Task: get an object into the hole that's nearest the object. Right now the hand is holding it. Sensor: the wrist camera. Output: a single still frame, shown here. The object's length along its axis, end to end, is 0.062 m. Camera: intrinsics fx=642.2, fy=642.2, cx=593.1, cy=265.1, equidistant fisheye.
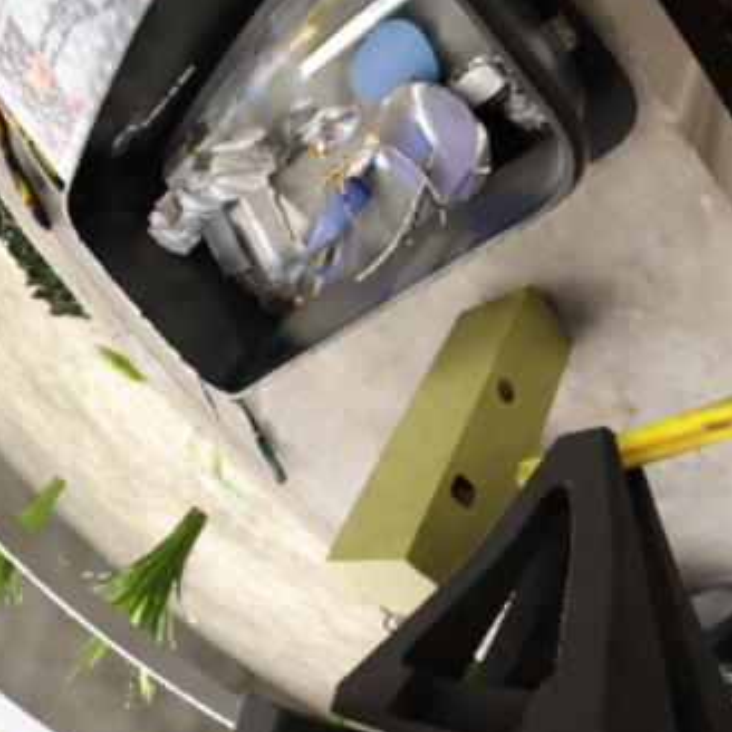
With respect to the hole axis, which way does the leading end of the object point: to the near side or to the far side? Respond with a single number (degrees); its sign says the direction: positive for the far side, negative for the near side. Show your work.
If it were straight, the object would be seen about 52° from end-on
It's seen about 51° from end-on
Its rear end leans 52 - 51 = 1° to the near side, so its leading end points to the far side
So: 1
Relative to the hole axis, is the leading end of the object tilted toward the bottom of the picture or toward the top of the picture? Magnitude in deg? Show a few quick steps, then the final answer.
Leading end at (525, 479)
50 mm back along its center line: (713, 423)
If it were straight, that would be at (718, 438)
The difference has a component of 15.3 px toward the top of the picture
At about 4.88 px/mm, that's 15.3 / 4.88 = 3.1 mm
Its rear end leans asin(3.1 / 50) = 4° that way, so its leading end points toward the bottom of the picture
So: Down, 4°
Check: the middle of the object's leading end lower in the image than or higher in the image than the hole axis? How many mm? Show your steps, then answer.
Leading end at (525, 479), hole at (463, 491)
Gap along the axis ≈ 20.8 mm
Pushed straight in, it lands at (463, 489)
Its miss has a component of 1.8 px toward the top of the picture
Scale that way ≈ 3.81 px/mm
Offset = 1.8 / 3.81 = 0.5 mm
So: Higher, 0.5 mm
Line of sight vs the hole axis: 46°
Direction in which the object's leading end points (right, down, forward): [-0.81, 0.39, 0.44]
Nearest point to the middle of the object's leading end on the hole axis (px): (525, 480)
